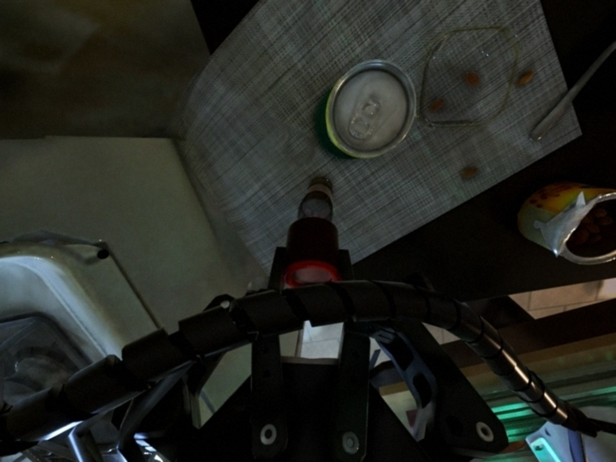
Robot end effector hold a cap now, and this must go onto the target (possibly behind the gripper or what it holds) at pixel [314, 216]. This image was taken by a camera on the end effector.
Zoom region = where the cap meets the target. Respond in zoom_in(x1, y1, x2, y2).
zoom_in(240, 170, 380, 310)
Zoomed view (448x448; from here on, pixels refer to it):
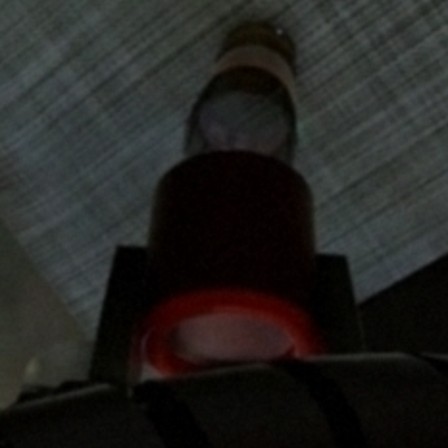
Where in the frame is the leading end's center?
(232, 207)
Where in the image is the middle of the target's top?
(239, 147)
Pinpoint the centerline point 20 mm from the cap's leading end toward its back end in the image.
(231, 277)
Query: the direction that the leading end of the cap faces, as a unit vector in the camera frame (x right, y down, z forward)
[0.02, -0.74, 0.67]
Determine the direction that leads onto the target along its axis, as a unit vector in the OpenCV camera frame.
[0.08, -0.37, 0.92]
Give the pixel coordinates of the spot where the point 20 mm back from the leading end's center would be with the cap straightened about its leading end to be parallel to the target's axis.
(226, 245)
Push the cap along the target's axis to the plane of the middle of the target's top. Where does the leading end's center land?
(241, 155)
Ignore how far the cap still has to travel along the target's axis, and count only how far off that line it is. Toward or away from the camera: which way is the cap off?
Away from the camera
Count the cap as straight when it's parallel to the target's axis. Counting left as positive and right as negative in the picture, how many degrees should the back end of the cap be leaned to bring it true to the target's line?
7°
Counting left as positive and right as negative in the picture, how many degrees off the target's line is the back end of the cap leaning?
-7°
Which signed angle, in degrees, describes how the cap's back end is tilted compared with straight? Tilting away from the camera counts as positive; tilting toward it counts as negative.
+25°
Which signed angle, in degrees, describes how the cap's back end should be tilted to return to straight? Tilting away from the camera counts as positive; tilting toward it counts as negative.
-25°
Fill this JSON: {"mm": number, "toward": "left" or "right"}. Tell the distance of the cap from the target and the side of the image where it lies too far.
{"mm": 1, "toward": "right"}
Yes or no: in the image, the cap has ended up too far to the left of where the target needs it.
No
